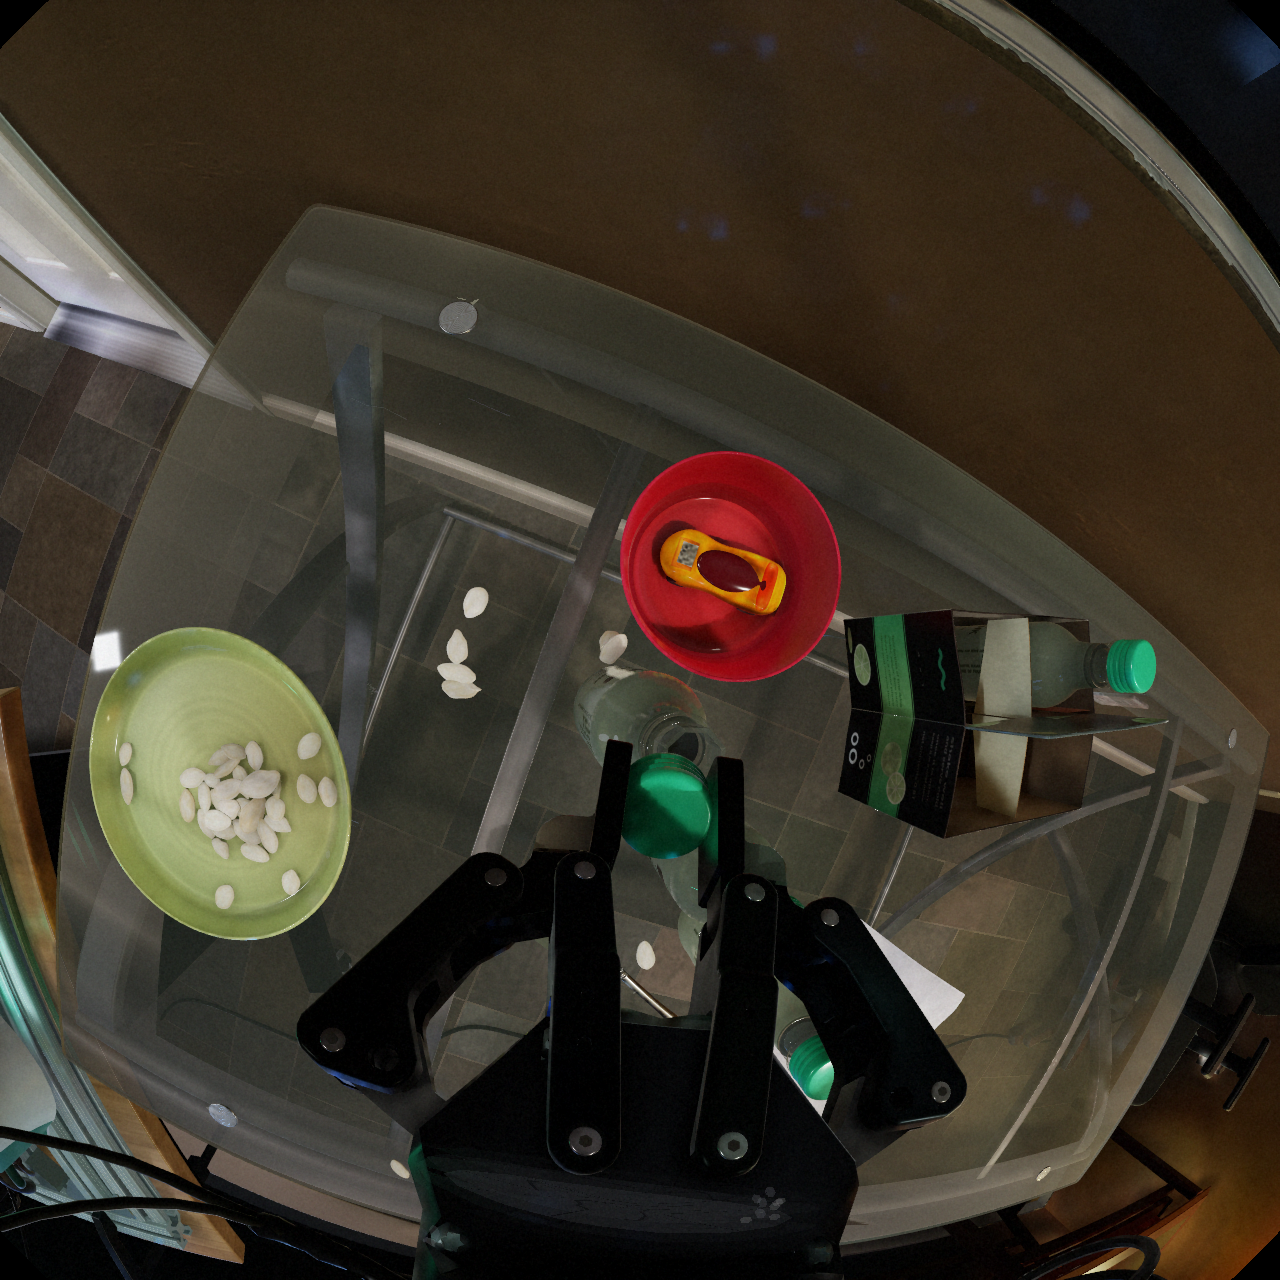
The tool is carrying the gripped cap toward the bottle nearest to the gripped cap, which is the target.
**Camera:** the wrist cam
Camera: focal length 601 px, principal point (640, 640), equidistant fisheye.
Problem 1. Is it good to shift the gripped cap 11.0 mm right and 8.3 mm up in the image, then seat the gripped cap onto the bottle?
Not yet. Swing the gripped cap's tail end 9° right and 9° up in the image, pivoting on its leading end. Then make that move, and push it straight on.
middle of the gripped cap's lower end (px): (662, 794)
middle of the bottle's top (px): (694, 759)
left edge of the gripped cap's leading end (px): (616, 793)
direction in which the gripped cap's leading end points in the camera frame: [-0.02, -0.13, 0.99]
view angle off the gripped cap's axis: 22°
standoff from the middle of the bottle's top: 6.4 mm
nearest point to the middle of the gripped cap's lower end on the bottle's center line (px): (700, 763)
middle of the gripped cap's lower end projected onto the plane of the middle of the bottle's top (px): (657, 789)
